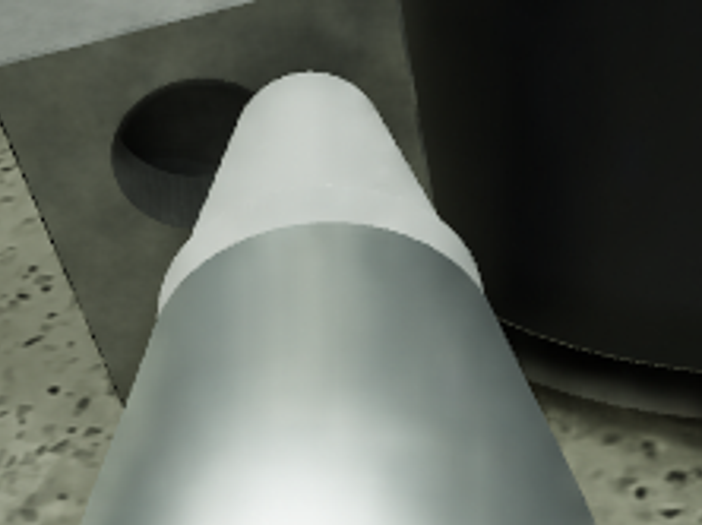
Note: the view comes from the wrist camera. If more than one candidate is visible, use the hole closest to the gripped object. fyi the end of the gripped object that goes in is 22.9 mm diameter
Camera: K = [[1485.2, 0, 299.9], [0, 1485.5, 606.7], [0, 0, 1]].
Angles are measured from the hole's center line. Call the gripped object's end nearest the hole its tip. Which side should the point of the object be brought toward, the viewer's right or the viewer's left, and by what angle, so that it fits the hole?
The viewer's left, 4.0°
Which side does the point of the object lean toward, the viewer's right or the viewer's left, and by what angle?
The viewer's right, 4.0°
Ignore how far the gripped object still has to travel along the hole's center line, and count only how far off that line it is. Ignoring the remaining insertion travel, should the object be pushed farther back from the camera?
Yes.
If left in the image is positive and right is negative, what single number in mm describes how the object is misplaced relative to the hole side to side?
-14.4 mm
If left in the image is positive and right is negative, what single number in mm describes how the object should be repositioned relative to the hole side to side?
+14.4 mm
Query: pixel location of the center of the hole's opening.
[201, 157]
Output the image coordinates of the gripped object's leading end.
[307, 124]
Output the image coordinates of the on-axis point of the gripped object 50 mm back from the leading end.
[325, 401]
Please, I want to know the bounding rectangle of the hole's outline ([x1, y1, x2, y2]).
[111, 78, 289, 229]
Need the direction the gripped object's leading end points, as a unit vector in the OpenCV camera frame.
[-0.03, -0.79, 0.61]
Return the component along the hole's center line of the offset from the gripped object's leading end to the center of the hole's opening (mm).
5.8 mm
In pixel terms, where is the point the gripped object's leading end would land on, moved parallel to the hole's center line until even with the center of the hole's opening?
[303, 98]
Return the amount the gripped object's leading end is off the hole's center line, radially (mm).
15.9 mm
